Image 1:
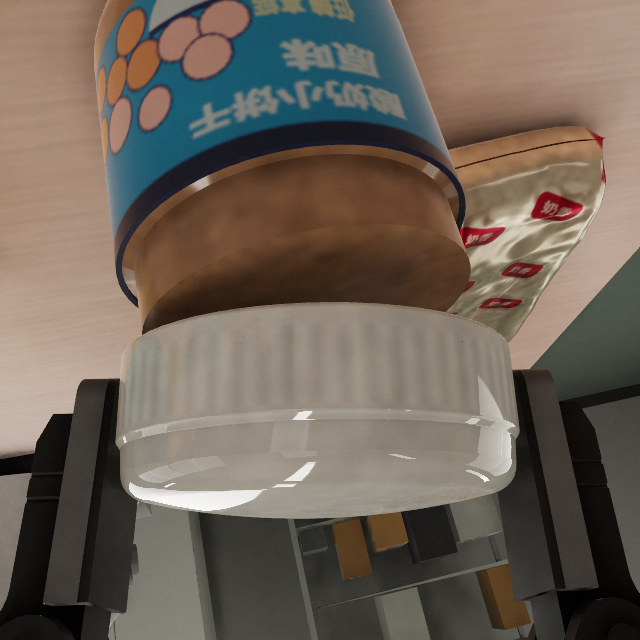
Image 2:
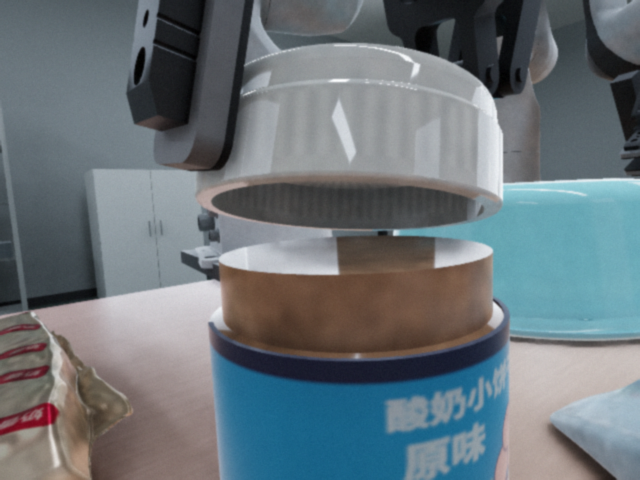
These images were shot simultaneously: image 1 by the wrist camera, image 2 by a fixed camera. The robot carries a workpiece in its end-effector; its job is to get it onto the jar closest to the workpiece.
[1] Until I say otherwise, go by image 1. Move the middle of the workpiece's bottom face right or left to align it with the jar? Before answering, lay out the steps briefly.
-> Leading end at (316, 364), jar at (310, 317)
Gap along the axis ≈ 8.5 mm
Pushed straight on, it lands at (306, 324)
Its miss has a component of 5.4 px left
Scale that way ≈ 5.23 px/mm
Offset = 5.4 / 5.23 = 1.0 mm
Answer: right
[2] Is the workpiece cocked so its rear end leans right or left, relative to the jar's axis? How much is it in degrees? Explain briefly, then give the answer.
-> Leading end at (316, 364)
20 mm back along its center line: (318, 473)
If it were straight, that would be at (341, 469)
The difference has a component of 22.6 px left
At about 5.66 px/mm, that's 22.6 / 5.66 = 4.0 mm
Its rear end leans asin(4.0 / 20) = 12° that way, so its leading end points right
Answer: left, 12 degrees
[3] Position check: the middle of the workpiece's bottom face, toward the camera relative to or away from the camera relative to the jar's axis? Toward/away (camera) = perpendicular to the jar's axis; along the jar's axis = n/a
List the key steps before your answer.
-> Image 1: leading end at (316, 364), jar at (310, 317)
Image 2: leading end at (344, 213), jar at (351, 248)
Let g be the gap along the axis, d the offset away from image 1's camera, and s the offset to the right in image 1
s ≈ -1.0 mm
In image 1 it looks 8.8 mm out along the axis: 0.92 g + 0.4 d = 8.8
In image 2 it looks -1.4 mm across the axis (right is positive): -0.76 d - 0.64 s = -1.4
Solving: g = 8.4 mm, d = 2.7 mm
Answer: away
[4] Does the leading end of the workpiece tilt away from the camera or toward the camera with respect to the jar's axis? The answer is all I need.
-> toward
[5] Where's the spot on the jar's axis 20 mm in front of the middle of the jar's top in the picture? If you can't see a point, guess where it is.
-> (334, 418)
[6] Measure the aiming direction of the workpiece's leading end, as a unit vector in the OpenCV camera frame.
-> [-0.03, -0.95, 0.31]
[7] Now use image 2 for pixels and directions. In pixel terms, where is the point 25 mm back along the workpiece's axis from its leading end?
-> (347, 114)
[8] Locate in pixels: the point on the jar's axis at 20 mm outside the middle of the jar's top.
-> (348, 164)
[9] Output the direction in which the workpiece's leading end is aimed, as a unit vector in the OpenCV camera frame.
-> [-0.04, 0.99, -0.09]
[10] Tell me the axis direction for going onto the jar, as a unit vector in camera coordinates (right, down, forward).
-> [0.04, 0.99, 0.11]
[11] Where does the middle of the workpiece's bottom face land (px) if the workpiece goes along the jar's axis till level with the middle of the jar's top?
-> (345, 247)
